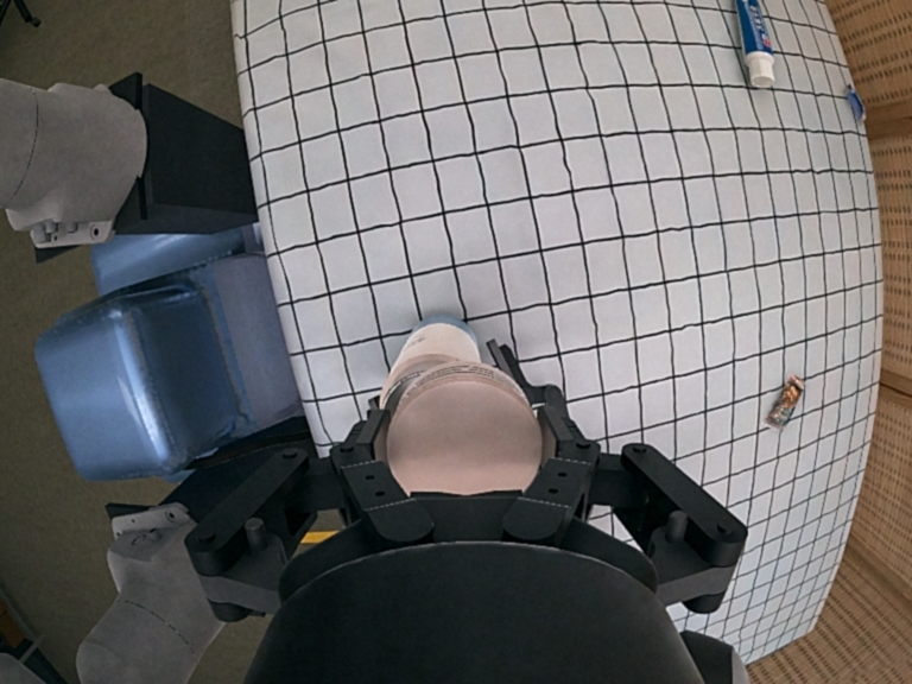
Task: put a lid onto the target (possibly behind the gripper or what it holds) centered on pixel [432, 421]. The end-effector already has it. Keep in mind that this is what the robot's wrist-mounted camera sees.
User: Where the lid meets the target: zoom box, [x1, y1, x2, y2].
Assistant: [300, 240, 600, 540]
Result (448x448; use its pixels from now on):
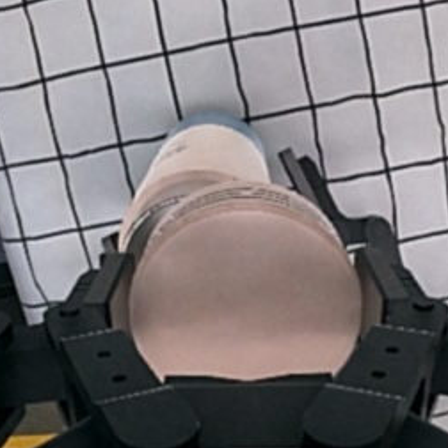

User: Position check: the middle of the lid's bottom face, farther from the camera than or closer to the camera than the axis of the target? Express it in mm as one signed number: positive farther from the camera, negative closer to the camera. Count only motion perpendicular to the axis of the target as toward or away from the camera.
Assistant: -8.1

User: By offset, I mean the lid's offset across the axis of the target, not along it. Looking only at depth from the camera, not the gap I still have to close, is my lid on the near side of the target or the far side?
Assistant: It's on the near side.

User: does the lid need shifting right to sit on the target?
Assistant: no

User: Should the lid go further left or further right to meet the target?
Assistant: left

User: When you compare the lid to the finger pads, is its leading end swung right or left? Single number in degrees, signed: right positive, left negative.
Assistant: -0.2

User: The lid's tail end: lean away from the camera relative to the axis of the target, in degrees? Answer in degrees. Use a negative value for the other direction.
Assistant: -2.6

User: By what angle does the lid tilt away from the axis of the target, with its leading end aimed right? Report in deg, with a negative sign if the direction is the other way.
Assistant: 0.4

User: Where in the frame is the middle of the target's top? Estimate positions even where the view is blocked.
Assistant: (197, 270)

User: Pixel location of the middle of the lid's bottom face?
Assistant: (244, 281)

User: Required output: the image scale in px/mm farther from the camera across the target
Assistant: 2.6

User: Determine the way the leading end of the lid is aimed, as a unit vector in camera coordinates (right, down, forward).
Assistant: [0.00, -0.17, 0.99]

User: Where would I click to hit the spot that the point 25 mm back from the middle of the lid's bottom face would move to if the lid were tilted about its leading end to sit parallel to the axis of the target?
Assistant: (246, 318)

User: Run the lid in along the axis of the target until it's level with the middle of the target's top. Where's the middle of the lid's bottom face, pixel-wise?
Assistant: (243, 251)

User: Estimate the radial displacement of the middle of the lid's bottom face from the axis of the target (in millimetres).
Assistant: 17.2 mm

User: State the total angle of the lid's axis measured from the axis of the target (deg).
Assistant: 2.6 degrees
